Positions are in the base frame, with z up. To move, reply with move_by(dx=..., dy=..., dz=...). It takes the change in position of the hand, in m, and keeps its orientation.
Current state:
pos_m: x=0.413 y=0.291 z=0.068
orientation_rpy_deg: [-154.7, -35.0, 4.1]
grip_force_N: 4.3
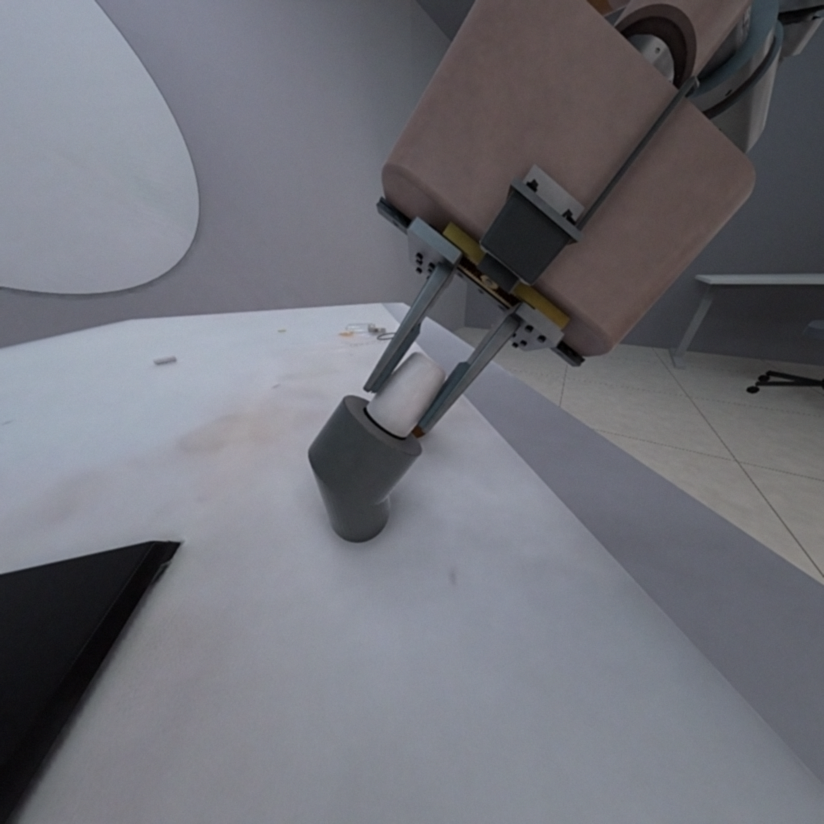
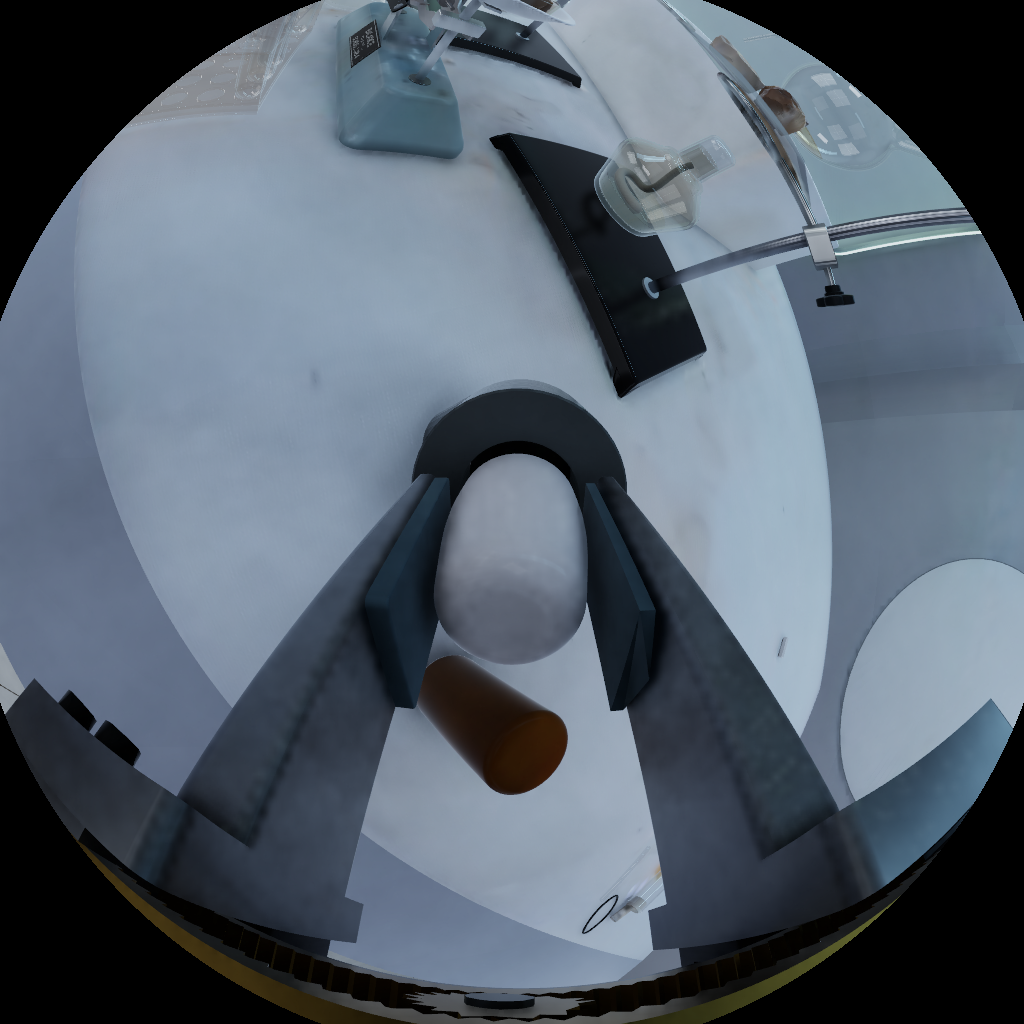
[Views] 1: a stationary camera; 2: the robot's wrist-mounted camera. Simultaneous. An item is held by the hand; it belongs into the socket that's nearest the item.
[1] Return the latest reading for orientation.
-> [-154.7, -35.0, 4.1]
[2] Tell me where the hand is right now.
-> x=0.413 y=0.291 z=0.068
